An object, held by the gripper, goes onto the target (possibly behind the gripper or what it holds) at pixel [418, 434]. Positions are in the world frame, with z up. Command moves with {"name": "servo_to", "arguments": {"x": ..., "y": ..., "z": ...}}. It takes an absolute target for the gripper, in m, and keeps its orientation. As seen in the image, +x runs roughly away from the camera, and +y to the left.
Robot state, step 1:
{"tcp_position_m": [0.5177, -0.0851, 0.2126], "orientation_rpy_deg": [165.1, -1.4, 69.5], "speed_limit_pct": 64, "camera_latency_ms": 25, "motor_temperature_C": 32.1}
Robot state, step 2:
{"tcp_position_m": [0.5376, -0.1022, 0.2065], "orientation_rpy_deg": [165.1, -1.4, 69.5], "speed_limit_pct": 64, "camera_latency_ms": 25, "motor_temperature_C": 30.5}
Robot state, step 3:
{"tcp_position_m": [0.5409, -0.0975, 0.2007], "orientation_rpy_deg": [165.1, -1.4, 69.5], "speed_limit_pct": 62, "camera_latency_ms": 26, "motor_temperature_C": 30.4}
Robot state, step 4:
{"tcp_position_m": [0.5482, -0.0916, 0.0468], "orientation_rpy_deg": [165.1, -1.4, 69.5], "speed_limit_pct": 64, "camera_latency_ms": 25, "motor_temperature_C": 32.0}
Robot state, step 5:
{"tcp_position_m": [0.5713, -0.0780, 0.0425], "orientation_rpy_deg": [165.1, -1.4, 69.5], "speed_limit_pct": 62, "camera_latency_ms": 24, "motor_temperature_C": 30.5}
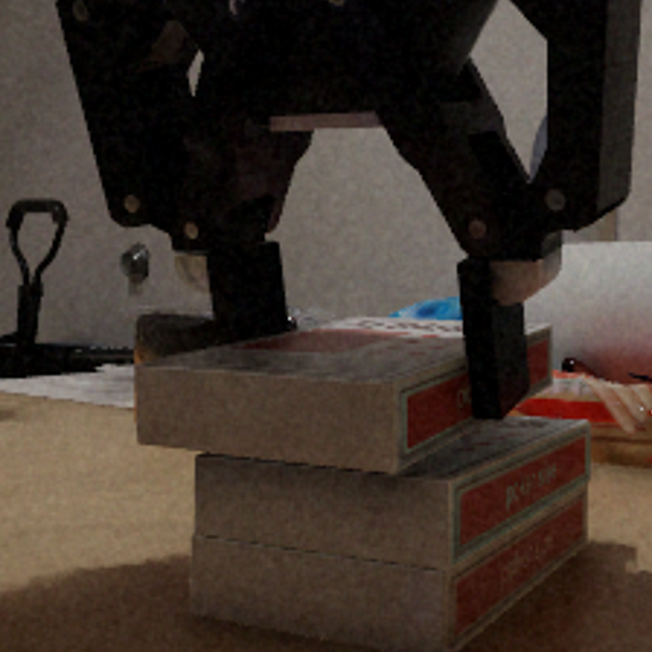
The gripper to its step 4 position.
{"name": "servo_to", "arguments": {"x": 0.5482, "y": -0.0916, "z": 0.0468}}
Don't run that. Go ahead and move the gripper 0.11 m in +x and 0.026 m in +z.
{"name": "servo_to", "arguments": {"x": 0.6813, "y": -0.0780, "z": 0.0685}}
